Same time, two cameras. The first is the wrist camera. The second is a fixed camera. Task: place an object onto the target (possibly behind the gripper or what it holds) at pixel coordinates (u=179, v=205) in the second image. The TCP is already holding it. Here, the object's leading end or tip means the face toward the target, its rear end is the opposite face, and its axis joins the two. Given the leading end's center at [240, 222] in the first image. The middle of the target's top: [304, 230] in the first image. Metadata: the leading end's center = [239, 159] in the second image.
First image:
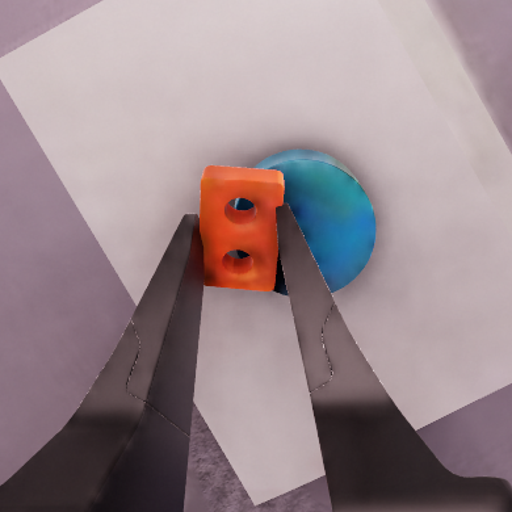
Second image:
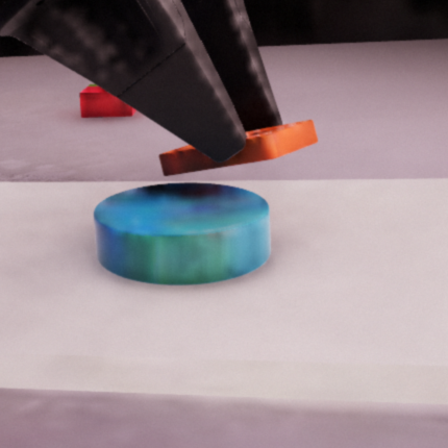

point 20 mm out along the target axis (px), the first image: [310, 261]
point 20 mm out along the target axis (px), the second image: [176, 140]
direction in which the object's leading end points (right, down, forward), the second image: [0.24, 0.97, -0.04]
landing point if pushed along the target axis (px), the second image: [240, 190]
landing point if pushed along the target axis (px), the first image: [241, 210]

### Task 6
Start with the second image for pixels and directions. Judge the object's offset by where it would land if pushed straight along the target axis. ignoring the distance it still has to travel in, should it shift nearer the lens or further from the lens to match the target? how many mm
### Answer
nearer the lens, 15 mm

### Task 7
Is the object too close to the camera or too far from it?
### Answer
Too far

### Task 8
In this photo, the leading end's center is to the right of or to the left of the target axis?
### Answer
right

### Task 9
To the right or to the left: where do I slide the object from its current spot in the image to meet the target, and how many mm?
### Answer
To the left, 18 mm

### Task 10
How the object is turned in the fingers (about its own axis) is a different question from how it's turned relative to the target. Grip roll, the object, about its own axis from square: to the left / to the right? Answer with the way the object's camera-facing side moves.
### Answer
left

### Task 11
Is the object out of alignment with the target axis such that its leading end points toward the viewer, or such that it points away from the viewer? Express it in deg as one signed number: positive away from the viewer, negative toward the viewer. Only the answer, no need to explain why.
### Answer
-9

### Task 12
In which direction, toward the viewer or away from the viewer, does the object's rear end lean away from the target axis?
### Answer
away

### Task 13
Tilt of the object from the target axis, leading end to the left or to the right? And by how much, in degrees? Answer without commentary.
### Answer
right, 12°

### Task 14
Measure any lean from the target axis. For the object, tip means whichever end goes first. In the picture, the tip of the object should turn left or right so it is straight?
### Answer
left

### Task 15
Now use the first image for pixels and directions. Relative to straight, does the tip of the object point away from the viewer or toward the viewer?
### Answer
toward

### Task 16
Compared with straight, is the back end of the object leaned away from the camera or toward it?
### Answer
Away from the camera

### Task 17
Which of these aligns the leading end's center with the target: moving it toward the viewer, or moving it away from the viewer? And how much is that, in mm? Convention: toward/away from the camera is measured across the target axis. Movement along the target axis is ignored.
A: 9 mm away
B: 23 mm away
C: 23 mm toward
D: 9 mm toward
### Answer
A

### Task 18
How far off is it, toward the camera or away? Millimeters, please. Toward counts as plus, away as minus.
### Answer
+9 mm
